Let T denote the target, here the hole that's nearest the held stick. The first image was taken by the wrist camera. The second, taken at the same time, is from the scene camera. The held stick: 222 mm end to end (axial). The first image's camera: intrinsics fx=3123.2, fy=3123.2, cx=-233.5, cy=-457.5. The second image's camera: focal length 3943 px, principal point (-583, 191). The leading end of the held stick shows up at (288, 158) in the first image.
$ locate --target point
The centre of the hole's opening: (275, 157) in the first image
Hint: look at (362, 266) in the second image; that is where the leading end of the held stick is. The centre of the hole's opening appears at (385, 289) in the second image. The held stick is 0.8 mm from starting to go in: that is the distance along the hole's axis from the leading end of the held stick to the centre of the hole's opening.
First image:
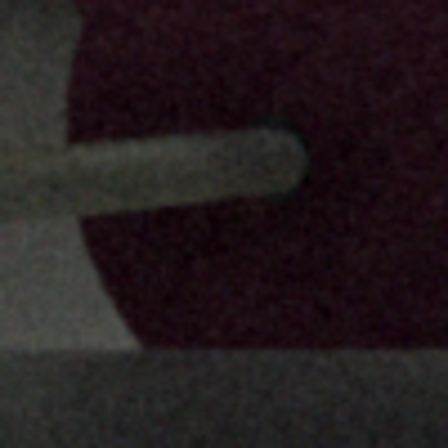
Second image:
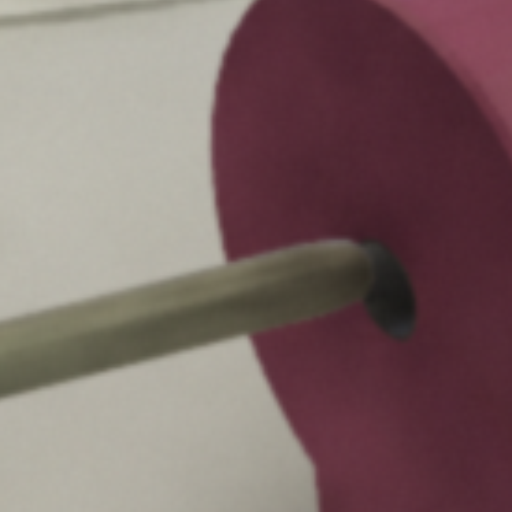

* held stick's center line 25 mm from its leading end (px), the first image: (85, 179)
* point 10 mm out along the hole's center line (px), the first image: (189, 171)
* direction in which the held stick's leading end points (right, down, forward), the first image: [0.67, 0.09, 0.74]
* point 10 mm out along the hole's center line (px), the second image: (245, 337)
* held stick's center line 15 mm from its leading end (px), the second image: (141, 323)
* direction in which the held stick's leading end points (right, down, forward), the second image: [0.95, -0.23, 0.20]
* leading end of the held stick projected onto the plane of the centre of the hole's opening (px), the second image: (373, 263)
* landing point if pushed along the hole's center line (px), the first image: (295, 157)
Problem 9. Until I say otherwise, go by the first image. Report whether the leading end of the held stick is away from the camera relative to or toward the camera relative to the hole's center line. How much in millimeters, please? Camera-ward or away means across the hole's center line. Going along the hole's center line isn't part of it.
toward, 1.8 mm
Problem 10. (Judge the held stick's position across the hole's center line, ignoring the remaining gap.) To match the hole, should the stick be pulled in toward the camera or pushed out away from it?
Pushed out
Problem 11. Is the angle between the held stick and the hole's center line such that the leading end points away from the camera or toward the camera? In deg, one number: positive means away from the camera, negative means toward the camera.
+5
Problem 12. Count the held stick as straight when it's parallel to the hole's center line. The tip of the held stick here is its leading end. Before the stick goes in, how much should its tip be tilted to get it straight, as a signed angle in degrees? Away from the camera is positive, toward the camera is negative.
-5°
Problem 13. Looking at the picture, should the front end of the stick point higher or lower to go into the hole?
higher
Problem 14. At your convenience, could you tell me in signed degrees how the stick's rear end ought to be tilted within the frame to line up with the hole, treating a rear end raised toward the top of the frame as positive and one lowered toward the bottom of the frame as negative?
-2°
